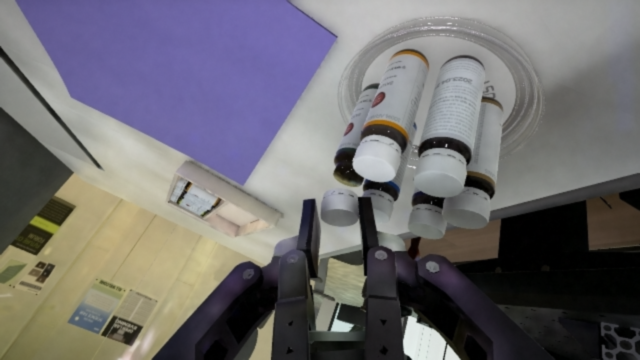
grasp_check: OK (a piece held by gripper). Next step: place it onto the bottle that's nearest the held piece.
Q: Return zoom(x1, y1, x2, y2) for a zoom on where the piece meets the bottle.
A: zoom(310, 140, 410, 240)
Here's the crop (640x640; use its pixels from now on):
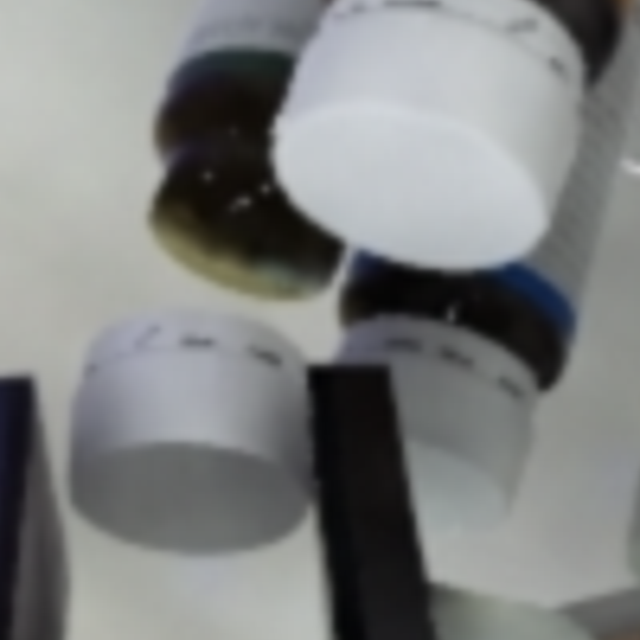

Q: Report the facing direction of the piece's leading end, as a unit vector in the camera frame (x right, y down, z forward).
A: [0.10, -0.82, 0.57]

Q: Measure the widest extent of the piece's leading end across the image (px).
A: 227 px

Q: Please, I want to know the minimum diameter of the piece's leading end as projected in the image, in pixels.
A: 119 px

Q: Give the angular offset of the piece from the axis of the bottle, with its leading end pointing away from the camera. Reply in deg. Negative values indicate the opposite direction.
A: 8

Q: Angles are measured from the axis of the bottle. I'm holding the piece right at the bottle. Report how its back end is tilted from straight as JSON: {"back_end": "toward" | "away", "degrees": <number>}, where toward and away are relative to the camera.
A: {"back_end": "toward", "degrees": 8}

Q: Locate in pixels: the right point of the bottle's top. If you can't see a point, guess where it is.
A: (335, 281)

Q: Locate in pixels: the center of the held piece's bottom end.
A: (196, 370)

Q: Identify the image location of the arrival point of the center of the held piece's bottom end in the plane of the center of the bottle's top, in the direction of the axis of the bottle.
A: (237, 262)

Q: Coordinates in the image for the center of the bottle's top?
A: (241, 246)

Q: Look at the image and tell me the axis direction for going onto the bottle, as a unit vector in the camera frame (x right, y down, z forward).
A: [0.35, -0.83, 0.44]
